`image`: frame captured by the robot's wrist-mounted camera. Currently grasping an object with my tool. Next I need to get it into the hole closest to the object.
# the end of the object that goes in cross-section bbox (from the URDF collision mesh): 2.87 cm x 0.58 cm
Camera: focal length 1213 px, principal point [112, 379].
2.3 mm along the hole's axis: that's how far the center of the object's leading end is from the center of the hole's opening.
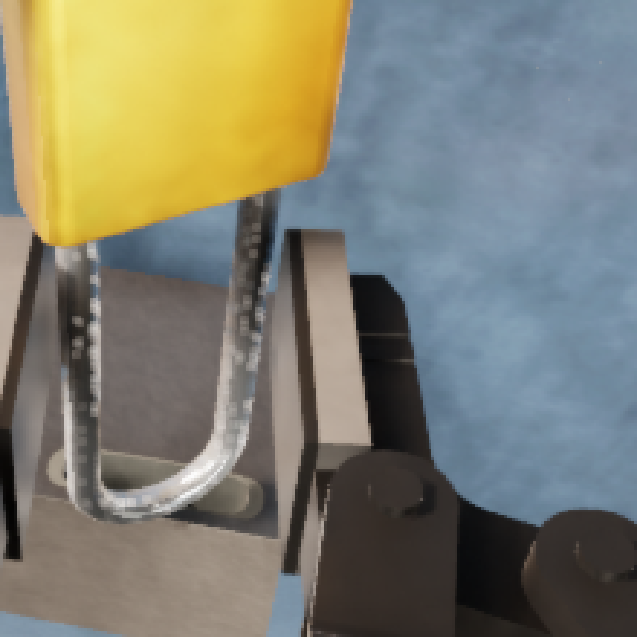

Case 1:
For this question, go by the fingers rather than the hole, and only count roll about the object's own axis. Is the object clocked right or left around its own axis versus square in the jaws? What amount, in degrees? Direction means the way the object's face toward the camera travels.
Right, 26.2°
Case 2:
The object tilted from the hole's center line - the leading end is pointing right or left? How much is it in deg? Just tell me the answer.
Right, 1.1°
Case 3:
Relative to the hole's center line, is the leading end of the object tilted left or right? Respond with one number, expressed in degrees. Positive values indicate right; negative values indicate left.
1.1
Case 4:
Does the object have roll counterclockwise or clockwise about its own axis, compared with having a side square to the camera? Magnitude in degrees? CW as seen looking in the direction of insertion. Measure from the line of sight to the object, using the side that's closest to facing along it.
Counterclockwise, 24.9°
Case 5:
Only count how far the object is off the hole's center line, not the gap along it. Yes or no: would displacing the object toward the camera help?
No
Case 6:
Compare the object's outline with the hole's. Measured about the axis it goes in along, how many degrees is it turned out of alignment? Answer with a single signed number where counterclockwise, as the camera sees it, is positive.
+35.0 degrees
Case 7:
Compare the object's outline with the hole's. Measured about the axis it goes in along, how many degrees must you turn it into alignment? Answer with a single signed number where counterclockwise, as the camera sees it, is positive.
-35.0 degrees
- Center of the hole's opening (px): [155, 480]
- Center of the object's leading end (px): [156, 510]
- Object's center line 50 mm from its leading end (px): [161, 280]
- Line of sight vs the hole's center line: 37.5°
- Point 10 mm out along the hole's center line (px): [157, 441]
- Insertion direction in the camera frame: [-0.01, 0.67, 0.74]
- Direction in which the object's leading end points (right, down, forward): [0.01, 0.66, 0.75]
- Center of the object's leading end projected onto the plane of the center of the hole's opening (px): [155, 519]
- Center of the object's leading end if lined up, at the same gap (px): [155, 472]
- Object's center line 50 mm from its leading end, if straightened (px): [169, 277]
